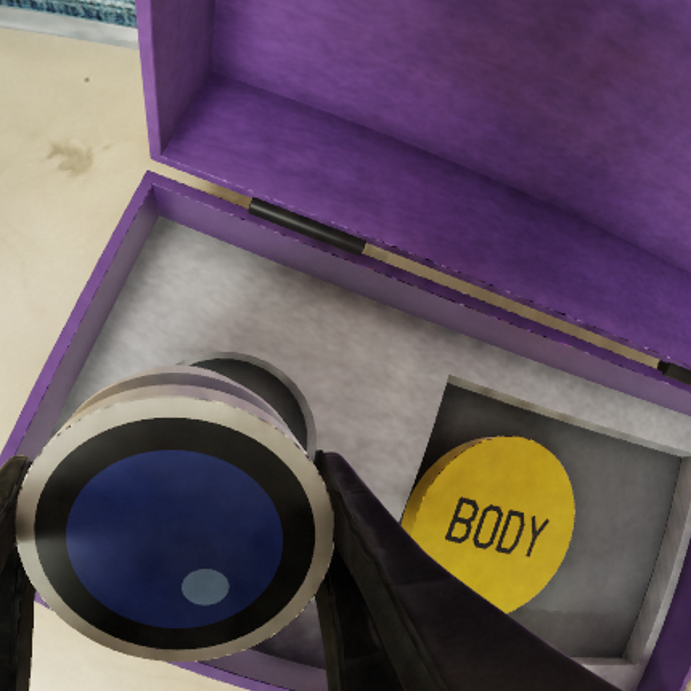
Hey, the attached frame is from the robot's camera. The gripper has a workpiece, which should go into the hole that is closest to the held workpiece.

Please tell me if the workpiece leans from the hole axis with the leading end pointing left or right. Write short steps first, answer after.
Leading end at (178, 459)
30 mm back along its center line: (175, 508)
If it were straight, that would be at (169, 467)
The difference has a component of 6.1 px right
At about 5.21 px/mm, that's 6.1 / 5.21 = 1.2 mm
Its tail end leans asin(1.2 / 30) = 2° that way, so its leading end points left
Answer: Left
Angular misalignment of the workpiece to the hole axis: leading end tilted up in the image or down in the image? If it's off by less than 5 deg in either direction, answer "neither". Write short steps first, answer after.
Leading end at (178, 459)
30 mm back along its center line: (175, 508)
If it were straight, that would be at (169, 467)
The difference has a component of 42.3 px down in the image
At about 4.93 px/mm, that's 42.3 / 4.93 = 8.6 mm
Its tail end leans asin(8.6 / 30) = 17° that way, so its leading end points up in the image
Answer: Up
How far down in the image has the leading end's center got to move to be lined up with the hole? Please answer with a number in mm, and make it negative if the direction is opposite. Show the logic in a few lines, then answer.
Leading end at (178, 459), hole at (223, 441)
Gap along the axis ≈ 32.2 mm
Pushed straight in, it lands at (184, 454)
Its miss has a component of 12.9 px down in the image
Scale that way ≈ 3.16 px/mm
Offset = 12.9 / 3.16 = 4.1 mm
Answer: -4.1
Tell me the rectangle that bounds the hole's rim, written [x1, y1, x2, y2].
[130, 352, 315, 531]
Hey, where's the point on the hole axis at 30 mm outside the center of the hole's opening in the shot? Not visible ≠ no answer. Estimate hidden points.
(226, 443)
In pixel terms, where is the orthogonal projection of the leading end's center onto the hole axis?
(227, 443)
